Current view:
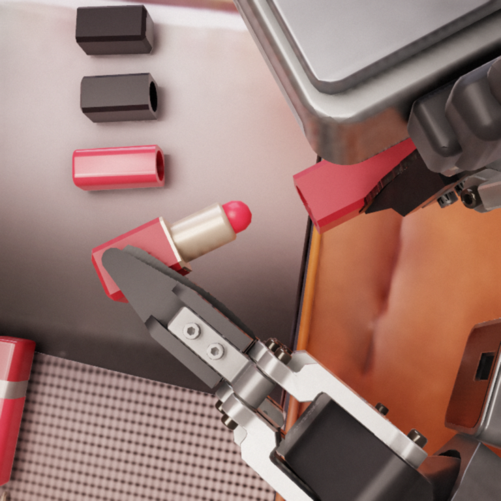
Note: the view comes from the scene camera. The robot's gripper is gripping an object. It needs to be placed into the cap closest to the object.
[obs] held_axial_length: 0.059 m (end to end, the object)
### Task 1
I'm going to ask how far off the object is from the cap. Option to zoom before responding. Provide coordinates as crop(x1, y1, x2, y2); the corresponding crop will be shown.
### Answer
crop(120, 100, 360, 340)
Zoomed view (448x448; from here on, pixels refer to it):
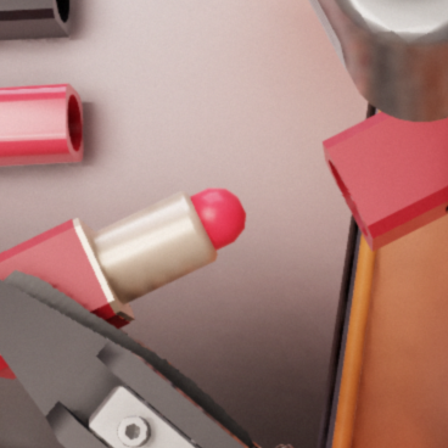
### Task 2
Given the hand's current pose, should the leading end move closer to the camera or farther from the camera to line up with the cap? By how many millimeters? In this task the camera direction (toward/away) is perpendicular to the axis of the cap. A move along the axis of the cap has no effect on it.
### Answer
Hard to tell from this view: probably between 16 mm closer and 3 mm closer. A closer look or another angle would help.
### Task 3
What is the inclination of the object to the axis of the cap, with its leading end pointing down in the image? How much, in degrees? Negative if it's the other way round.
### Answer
1
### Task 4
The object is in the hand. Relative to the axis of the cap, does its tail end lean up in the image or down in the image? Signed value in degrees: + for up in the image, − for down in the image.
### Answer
1
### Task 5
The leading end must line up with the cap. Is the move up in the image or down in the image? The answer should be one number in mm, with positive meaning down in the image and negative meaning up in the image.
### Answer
8
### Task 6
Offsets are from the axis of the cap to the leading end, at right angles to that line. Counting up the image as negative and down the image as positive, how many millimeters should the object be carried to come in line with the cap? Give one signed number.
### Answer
+8 mm
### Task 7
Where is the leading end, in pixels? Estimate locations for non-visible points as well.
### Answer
(241, 205)
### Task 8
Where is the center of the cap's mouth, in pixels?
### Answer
(348, 198)
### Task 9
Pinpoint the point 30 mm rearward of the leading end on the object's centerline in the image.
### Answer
(105, 270)
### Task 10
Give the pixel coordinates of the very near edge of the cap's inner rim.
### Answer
(351, 197)
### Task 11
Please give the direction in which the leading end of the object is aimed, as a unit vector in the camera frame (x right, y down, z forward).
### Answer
[0.90, -0.43, -0.01]
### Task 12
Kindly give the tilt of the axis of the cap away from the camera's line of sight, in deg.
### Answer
86°
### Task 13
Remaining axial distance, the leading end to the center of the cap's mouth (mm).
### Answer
19 mm
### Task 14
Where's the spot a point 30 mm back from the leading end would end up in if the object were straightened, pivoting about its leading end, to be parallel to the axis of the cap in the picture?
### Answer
(107, 273)
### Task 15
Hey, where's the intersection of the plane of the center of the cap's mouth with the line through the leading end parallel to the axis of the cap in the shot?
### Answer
(327, 161)
